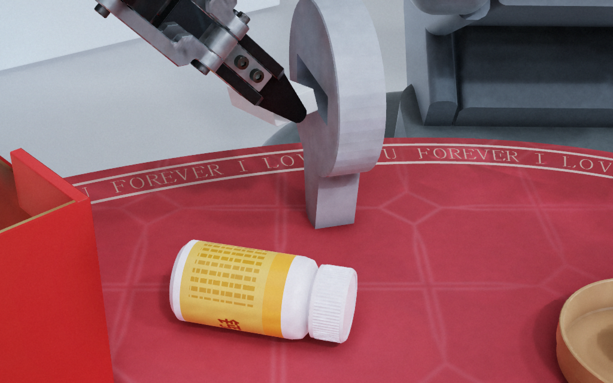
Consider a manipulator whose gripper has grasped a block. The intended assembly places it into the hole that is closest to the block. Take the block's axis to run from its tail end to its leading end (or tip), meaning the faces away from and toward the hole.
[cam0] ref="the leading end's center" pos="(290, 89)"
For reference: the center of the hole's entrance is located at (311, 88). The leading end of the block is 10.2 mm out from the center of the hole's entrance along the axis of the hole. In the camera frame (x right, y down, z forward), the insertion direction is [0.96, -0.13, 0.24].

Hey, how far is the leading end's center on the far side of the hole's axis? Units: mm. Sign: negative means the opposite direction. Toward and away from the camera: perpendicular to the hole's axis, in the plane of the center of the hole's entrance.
1
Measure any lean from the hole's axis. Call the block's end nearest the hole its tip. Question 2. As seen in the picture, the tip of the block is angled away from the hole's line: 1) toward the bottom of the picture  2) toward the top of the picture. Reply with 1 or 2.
2
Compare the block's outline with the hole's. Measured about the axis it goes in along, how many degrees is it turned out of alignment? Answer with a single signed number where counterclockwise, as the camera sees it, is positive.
+10 degrees
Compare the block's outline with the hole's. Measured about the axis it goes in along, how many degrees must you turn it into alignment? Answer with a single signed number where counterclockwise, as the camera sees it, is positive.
-10 degrees
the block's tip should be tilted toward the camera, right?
yes
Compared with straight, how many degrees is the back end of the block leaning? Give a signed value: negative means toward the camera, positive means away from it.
-10°
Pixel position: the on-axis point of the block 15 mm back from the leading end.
(264, 100)
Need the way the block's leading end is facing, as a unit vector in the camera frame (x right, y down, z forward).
[0.85, -0.39, 0.36]
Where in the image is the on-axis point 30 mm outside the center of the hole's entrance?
(251, 94)
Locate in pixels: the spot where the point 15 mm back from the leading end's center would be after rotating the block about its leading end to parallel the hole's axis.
(260, 92)
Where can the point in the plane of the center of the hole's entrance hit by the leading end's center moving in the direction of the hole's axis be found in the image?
(311, 87)
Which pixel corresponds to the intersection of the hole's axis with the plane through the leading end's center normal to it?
(291, 90)
